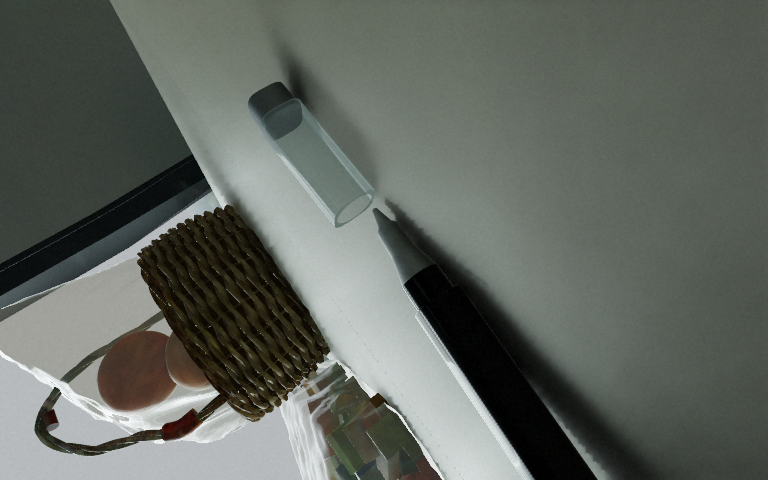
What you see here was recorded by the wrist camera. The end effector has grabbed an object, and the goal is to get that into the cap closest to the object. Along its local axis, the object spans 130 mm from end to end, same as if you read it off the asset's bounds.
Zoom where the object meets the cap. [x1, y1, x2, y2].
[330, 110, 520, 300]
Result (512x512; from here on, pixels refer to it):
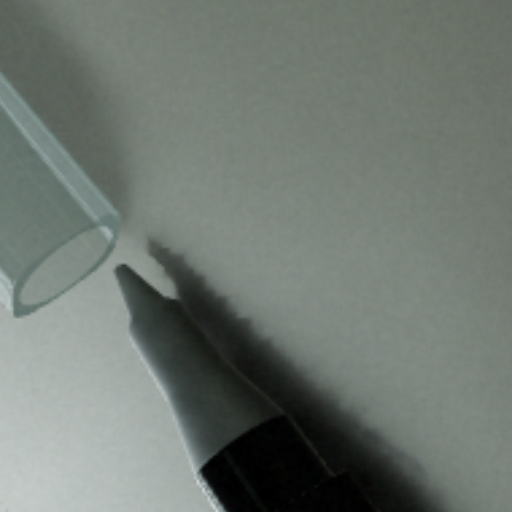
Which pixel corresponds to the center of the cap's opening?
(66, 266)
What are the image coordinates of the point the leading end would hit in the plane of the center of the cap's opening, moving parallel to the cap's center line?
(102, 247)
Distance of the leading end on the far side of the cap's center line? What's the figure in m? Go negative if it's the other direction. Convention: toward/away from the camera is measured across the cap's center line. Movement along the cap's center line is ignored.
+0.0020
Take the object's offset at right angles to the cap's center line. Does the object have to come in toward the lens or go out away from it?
in
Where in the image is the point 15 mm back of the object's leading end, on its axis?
(223, 419)
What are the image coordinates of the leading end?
(117, 264)
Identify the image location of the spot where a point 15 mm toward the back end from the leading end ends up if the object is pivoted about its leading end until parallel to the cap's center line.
(237, 410)
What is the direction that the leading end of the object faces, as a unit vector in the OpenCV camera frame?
[-0.54, -0.80, 0.27]
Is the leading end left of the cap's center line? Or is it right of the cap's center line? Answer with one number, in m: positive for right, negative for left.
+0.0032
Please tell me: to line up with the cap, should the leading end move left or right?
left
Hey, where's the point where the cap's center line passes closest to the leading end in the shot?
(80, 284)
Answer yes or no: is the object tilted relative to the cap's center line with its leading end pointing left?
no
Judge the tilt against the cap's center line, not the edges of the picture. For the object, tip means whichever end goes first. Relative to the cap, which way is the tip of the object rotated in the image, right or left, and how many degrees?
Right, 5 degrees
